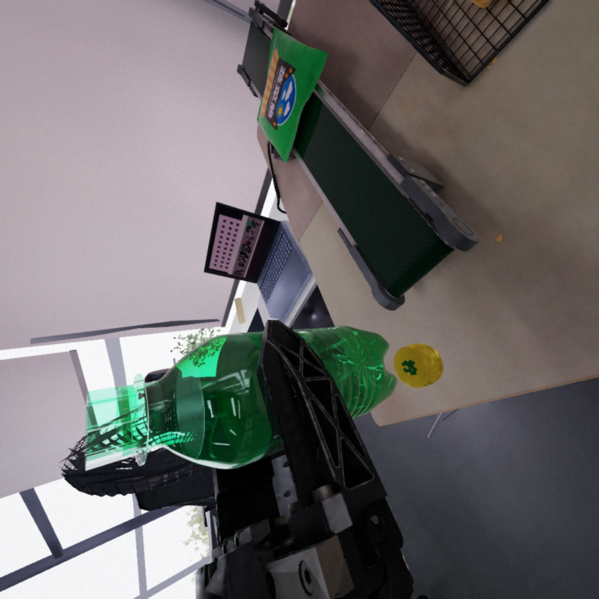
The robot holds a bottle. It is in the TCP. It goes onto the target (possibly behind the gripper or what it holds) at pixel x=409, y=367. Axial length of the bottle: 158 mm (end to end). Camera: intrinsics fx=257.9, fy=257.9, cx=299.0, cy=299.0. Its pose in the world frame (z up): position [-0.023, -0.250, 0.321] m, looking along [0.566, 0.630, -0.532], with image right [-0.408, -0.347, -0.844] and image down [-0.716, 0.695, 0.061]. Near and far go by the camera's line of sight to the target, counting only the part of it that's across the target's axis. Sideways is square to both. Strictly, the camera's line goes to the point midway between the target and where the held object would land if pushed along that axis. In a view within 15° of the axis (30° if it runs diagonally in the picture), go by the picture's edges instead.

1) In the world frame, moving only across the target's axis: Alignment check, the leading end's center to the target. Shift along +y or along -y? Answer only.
-y
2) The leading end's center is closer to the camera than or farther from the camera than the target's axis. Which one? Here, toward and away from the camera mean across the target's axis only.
farther
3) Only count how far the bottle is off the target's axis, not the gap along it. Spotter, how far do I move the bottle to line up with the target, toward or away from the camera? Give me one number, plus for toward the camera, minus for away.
+18.0 mm
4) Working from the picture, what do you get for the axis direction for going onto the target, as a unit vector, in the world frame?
[0.00, 0.00, -1.00]
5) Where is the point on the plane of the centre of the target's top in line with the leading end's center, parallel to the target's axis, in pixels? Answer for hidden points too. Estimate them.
(385, 359)
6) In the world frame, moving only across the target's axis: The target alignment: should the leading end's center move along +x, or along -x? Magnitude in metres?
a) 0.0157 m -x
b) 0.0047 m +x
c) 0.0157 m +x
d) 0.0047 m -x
a
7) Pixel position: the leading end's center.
(365, 364)
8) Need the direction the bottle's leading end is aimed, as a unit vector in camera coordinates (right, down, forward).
[0.76, 0.02, 0.64]
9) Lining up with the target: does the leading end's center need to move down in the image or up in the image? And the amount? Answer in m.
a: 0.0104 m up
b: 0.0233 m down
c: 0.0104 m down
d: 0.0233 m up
c
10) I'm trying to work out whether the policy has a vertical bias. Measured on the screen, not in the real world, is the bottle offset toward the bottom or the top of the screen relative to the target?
Top
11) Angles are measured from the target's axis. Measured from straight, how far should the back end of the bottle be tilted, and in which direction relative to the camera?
9°, away from the camera
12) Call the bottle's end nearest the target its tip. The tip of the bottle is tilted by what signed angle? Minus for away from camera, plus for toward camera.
-9°
